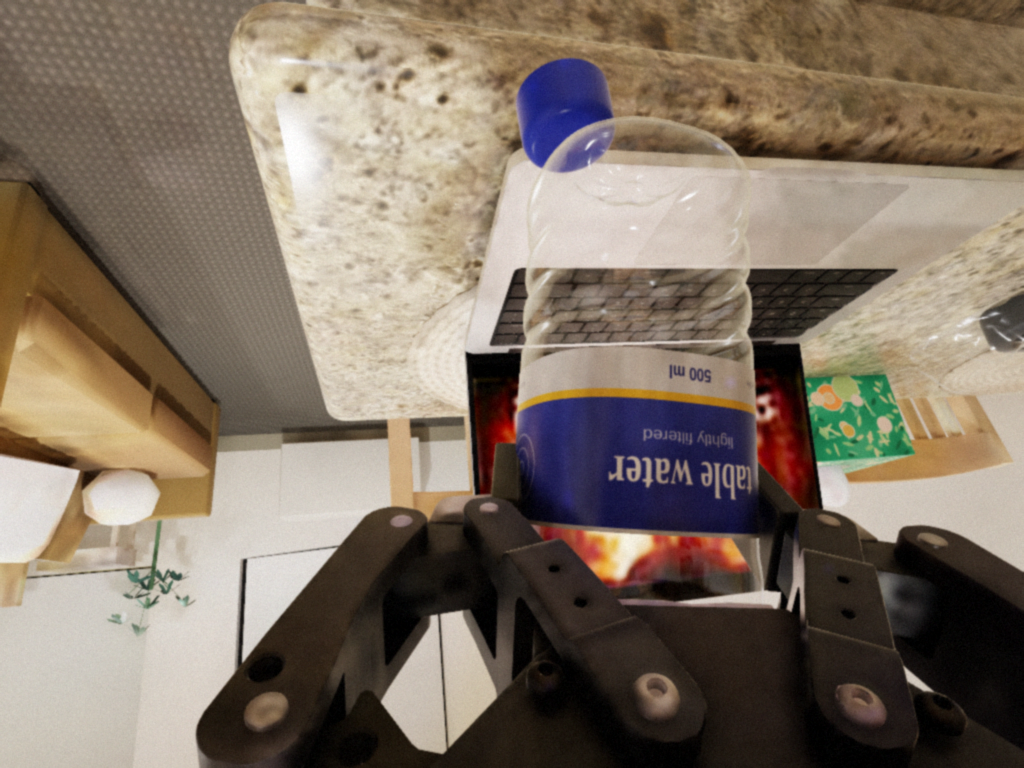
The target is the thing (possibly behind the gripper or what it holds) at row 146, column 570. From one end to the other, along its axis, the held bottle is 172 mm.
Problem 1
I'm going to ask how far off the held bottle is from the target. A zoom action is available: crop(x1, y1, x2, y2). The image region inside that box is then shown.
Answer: crop(440, 0, 920, 480)
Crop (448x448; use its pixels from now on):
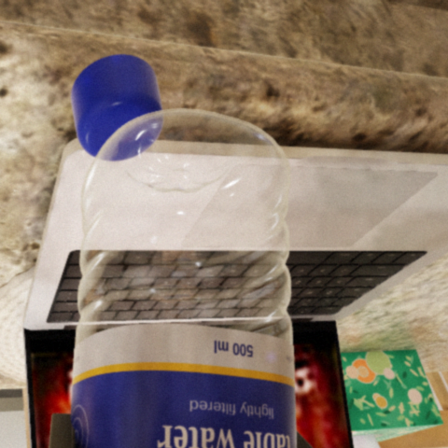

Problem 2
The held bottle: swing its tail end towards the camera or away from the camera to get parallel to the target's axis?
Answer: Towards

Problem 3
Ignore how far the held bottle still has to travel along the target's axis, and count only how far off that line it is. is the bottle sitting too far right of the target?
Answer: yes

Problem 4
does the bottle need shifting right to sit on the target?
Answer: no

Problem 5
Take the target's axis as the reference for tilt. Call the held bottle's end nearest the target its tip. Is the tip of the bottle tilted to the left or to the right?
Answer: The tip is tilted to the right.

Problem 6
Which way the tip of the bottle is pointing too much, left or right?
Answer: It points too much to the right.
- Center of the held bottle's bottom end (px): (179, 158)
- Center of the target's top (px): (121, 136)
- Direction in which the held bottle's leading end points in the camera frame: [0.06, -0.98, 0.20]
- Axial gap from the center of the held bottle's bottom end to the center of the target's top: 1.43 cm
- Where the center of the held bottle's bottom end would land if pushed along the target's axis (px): (172, 124)
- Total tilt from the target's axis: 13°
